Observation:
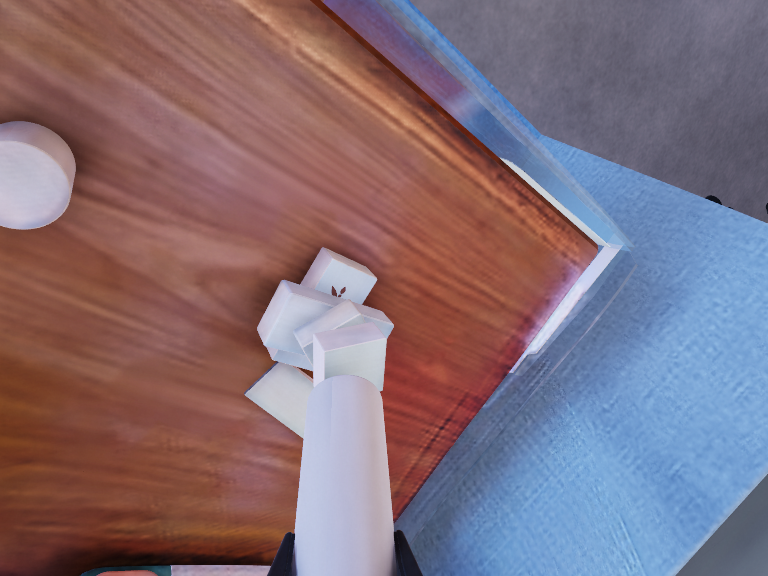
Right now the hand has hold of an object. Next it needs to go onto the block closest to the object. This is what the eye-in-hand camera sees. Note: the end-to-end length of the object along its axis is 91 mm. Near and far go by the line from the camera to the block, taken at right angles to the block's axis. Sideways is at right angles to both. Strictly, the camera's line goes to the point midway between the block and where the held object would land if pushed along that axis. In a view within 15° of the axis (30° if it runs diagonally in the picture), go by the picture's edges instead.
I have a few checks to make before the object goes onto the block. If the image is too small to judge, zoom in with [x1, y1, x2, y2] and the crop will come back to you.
[180, 166, 590, 576]
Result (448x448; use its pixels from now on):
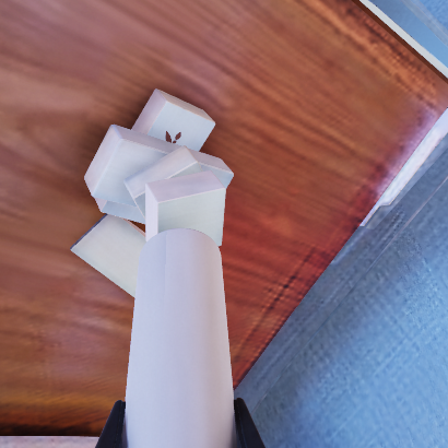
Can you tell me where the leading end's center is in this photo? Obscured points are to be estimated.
(180, 258)
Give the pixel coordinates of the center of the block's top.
(191, 225)
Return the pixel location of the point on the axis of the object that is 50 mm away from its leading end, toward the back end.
(182, 376)
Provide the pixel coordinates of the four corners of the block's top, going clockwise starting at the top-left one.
(157, 202), (226, 187), (222, 245), (156, 263)
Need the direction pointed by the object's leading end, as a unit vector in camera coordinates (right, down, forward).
[-0.08, -0.49, 0.87]
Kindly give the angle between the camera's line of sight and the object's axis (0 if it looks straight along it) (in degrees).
42°
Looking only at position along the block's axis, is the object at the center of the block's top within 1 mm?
No
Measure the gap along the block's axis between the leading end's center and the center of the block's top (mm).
16.7 mm
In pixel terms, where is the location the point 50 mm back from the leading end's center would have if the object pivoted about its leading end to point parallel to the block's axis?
(241, 364)
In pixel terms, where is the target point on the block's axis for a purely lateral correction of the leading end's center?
(208, 251)
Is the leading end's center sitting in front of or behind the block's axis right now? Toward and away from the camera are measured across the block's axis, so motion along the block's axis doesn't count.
In front
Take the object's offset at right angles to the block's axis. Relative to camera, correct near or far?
Far
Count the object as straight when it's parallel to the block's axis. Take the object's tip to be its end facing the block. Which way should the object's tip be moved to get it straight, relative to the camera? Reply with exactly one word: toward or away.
toward
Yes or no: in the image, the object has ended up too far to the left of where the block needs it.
Yes
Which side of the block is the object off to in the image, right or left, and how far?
Left, 10.3 mm
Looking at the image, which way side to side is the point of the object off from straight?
Right
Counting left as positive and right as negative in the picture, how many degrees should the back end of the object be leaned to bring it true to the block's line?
-19°
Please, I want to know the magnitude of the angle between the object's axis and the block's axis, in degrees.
21°
